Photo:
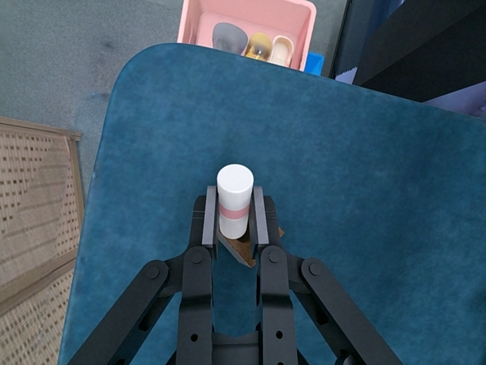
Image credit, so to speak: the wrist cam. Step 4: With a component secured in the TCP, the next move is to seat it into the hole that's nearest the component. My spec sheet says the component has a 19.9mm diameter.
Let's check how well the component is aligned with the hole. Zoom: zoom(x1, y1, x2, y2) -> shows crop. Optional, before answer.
zoom(180, 170, 310, 300)
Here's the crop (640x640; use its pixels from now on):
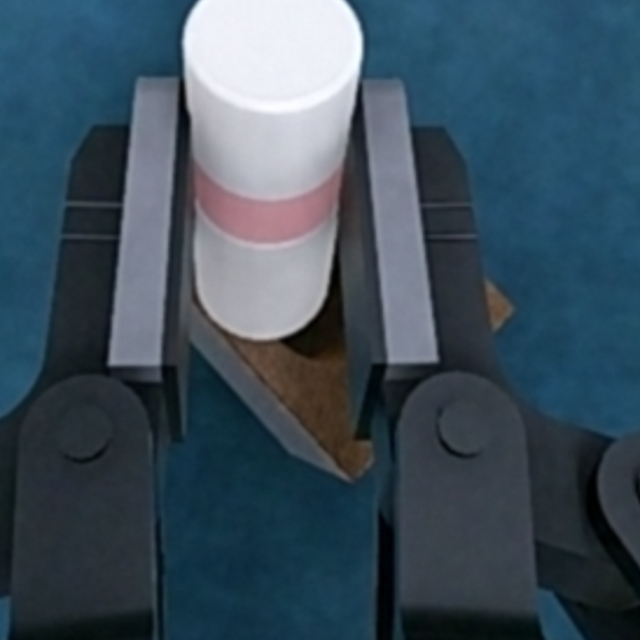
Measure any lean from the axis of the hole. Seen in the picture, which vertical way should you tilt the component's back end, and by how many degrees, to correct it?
Down, 22°
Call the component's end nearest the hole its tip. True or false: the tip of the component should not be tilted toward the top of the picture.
False
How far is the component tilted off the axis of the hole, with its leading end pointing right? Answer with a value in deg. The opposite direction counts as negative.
7
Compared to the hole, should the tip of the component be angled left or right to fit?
Left.
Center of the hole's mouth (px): (331, 285)
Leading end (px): (262, 279)
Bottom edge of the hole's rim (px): (331, 362)
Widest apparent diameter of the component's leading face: 131 px
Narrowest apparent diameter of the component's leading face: 120 px
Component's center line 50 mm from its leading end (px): (270, 88)
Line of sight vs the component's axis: 26°
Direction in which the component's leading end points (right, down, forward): [-0.06, 0.60, 0.80]
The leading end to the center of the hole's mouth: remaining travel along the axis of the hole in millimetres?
Hard to tell when looking along the axis: about 0 to 17 mm. A side view would settle it.
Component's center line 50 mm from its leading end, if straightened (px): (331, 248)
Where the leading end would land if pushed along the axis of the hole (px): (258, 281)
